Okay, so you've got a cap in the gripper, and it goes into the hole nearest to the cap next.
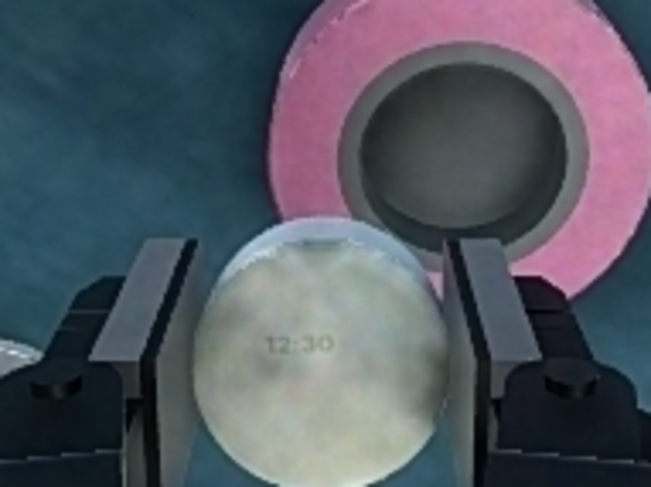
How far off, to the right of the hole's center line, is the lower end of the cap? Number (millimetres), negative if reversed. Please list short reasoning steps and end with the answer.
Leading end at [324, 332], hole at [462, 162]
Gap along the axis ≈ 37.5 mm
Pushed straight in, it lands at [330, 213]
Its miss has a component of 135.7 px to the left
Scale that way ≈ 6.25 px/mm
Offset = 135.7 / 6.25 = 21.7 mm
So: -21.7
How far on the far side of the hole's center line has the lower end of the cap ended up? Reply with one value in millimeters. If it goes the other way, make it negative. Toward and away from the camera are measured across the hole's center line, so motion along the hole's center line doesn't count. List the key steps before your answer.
Leading end at [324, 332], hole at [462, 162]
Gap along the axis ≈ 37.5 mm
Pushed straight in, it lands at [330, 213]
Its miss has a component of 41.7 px further from the camera
Scale that way ≈ 5.71 px/mm
Offset = 41.7 / 5.71 = 7.3 mm
So: 7.3
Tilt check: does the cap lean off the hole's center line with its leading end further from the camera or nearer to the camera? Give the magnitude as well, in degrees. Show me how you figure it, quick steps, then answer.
If it were straight, the cap would be seen about 31° from end-on
It's seen about 15° from end-on
Its back end leans 31 - 15 = 16° nearer to the camera, so its leading end points further from the camera
So: 16° further
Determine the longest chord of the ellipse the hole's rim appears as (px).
210
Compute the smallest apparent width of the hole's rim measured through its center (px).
191
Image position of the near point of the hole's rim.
[458, 62]
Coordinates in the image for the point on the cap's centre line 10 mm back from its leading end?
[322, 352]
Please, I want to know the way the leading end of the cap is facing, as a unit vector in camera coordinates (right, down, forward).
[-0.01, -0.09, 1.00]
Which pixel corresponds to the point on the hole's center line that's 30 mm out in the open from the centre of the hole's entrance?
[480, 247]
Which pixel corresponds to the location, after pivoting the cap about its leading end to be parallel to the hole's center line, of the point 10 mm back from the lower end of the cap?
[322, 373]
